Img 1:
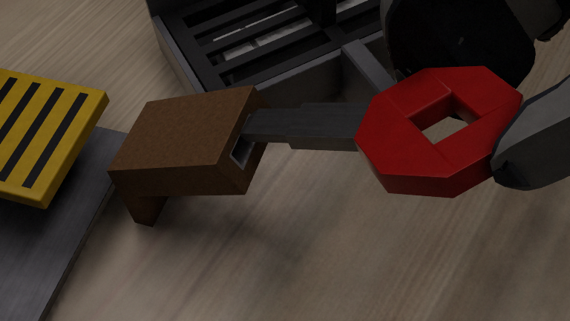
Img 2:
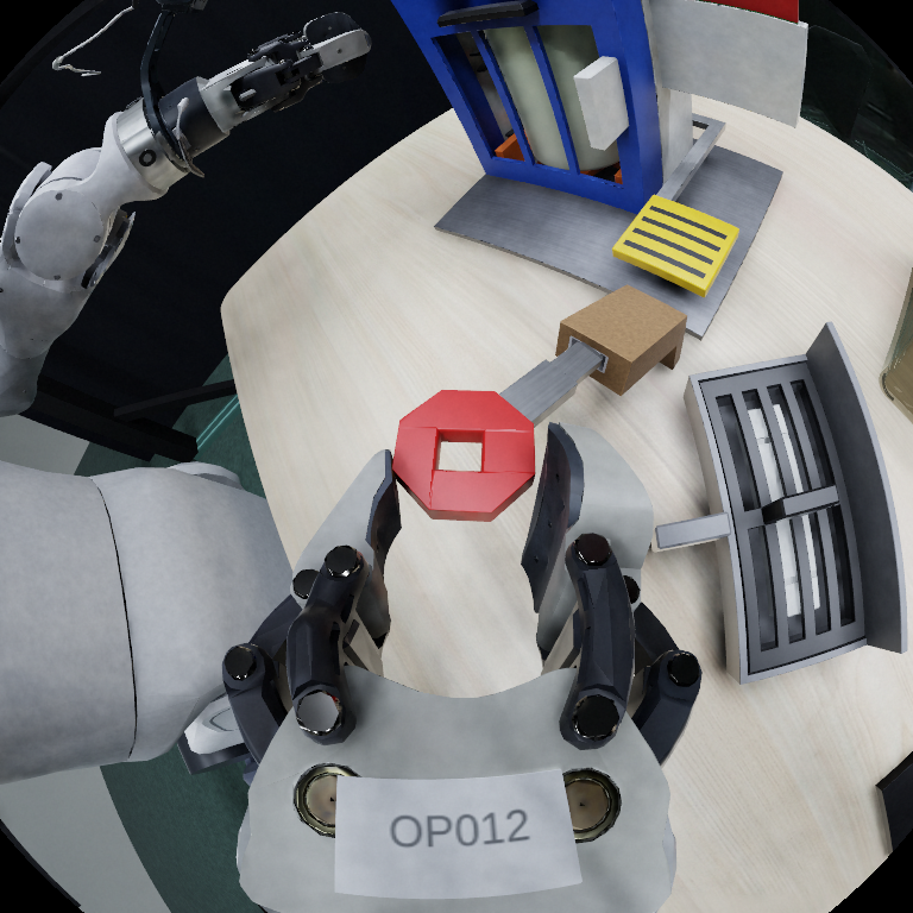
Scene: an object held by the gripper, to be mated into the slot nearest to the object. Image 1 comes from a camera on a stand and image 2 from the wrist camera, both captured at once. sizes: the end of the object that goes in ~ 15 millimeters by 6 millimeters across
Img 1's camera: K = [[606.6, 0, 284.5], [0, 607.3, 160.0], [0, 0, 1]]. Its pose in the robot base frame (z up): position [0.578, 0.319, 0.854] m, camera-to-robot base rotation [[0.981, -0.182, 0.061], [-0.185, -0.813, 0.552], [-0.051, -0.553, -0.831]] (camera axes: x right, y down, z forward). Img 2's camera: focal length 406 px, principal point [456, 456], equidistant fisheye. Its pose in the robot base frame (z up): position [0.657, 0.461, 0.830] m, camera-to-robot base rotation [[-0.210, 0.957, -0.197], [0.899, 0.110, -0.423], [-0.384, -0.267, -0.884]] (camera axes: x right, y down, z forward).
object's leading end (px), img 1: [246, 124]
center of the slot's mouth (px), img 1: [246, 141]
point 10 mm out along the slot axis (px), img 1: [269, 139]
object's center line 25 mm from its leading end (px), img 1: [311, 125]
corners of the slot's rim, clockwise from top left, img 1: [249, 115], [260, 129], [243, 167], [231, 154]
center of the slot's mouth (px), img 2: [587, 354]
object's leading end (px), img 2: [593, 350]
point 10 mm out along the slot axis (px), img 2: [572, 364]
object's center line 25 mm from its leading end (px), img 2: [550, 383]
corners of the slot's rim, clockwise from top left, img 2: [572, 337], [606, 356], [602, 371], [569, 351]
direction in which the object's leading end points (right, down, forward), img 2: [0.75, -0.59, 0.29]
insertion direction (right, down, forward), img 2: [0.75, -0.54, 0.39]
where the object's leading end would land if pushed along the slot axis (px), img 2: [596, 348]
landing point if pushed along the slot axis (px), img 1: [241, 125]
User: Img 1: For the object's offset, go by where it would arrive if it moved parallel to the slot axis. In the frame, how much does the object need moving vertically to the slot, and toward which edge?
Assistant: 5.5 mm, toward the bottom edge
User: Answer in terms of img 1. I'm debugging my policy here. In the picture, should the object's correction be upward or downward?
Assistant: Downward
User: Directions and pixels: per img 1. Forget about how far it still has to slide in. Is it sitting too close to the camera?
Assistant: Yes
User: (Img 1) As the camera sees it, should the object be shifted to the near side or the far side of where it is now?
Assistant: the far side
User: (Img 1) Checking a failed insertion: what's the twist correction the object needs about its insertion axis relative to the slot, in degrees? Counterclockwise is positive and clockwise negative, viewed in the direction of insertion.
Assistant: 7°
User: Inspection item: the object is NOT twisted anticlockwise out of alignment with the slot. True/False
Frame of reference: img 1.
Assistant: True
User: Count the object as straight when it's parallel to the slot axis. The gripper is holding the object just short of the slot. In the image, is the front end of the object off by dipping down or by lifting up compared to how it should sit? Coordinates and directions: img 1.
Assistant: up
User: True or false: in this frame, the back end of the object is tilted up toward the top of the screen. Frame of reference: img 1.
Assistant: False
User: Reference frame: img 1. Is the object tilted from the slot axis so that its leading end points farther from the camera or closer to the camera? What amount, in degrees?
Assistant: 4° closer
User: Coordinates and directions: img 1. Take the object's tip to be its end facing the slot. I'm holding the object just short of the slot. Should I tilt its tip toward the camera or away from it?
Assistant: Away from the camera.
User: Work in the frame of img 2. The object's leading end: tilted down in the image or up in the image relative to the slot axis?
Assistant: up
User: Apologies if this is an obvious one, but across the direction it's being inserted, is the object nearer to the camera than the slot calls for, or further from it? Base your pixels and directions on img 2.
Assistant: nearer
